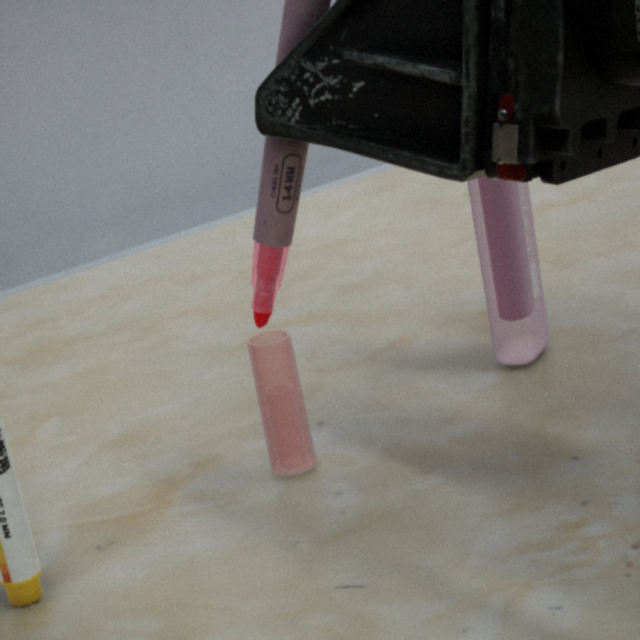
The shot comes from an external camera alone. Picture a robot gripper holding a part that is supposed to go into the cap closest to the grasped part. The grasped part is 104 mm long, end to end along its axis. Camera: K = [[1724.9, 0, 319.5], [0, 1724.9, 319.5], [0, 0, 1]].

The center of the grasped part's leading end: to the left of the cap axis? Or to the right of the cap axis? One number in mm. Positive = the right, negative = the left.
-1.9

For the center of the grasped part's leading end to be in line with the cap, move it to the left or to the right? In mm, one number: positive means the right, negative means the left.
1.9

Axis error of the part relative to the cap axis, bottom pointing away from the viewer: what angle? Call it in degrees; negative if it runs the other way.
4.2
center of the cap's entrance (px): (268, 337)
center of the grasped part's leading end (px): (259, 327)
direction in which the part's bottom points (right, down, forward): [-0.15, 0.92, 0.35]
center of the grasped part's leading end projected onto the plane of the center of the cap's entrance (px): (262, 339)
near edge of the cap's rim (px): (269, 343)
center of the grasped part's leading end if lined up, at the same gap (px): (266, 325)
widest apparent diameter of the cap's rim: 38 px
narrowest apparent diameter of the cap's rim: 12 px

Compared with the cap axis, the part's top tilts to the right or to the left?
right

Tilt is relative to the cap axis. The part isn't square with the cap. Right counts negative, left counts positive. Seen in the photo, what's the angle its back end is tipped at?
-18.4°
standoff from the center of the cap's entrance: 3.7 mm
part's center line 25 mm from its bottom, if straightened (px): (242, 244)
